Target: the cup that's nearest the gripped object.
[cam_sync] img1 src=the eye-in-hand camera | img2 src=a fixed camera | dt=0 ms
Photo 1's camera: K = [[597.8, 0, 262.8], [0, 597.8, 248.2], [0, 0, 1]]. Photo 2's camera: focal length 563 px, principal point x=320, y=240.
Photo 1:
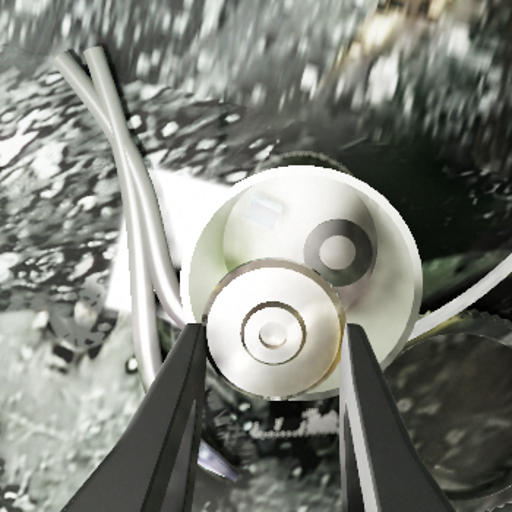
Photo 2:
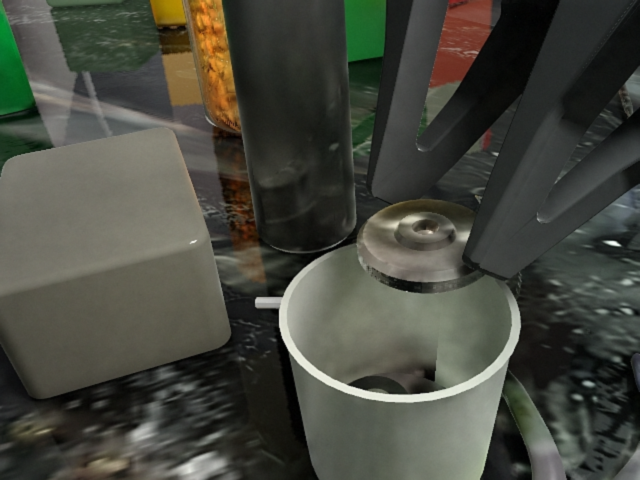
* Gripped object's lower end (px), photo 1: x=274, y=326
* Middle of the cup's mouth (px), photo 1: x=300, y=287
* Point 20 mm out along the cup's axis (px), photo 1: x=300, y=311
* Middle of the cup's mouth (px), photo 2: x=396, y=306
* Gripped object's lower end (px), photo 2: x=425, y=251
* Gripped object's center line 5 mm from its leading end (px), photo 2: x=425, y=234
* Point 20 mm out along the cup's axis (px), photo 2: x=396, y=242
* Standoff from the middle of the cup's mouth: 18.9 mm
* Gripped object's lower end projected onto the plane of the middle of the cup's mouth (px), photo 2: x=422, y=312
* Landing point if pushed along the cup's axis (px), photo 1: x=277, y=302
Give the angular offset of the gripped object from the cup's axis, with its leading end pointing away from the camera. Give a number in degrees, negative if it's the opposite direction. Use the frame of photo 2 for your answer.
1
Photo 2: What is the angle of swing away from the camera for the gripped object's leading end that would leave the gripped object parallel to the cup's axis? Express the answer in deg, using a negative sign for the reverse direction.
-1
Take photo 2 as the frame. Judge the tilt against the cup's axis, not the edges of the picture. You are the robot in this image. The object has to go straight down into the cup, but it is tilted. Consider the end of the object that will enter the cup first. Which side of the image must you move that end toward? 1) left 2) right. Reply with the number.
1
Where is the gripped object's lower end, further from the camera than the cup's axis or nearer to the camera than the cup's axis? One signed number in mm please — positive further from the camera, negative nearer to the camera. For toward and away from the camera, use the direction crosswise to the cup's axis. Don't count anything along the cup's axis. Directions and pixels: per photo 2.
-2.0
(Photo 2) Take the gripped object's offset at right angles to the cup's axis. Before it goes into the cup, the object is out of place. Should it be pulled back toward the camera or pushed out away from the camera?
Pushed out
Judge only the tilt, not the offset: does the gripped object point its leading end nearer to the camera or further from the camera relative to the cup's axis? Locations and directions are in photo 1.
Further
